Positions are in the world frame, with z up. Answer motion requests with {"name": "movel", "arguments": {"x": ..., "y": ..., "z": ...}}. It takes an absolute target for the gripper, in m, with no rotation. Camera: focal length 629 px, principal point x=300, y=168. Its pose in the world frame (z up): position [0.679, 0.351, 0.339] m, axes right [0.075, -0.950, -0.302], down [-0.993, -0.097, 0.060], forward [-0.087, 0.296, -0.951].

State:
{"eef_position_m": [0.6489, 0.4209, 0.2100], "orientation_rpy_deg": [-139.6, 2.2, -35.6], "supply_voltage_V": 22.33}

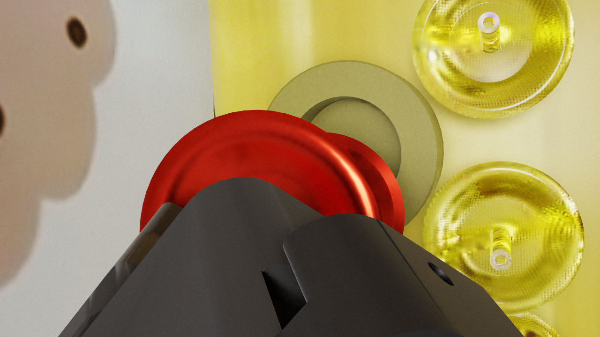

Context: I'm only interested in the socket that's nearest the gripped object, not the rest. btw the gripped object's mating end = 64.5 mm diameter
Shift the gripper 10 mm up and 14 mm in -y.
{"name": "movel", "arguments": {"x": 0.6489, "y": 0.4069, "z": 0.2200}}
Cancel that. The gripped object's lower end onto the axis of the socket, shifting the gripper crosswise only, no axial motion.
{"name": "movel", "arguments": {"x": 0.6662, "y": 0.4423, "z": 0.2100}}
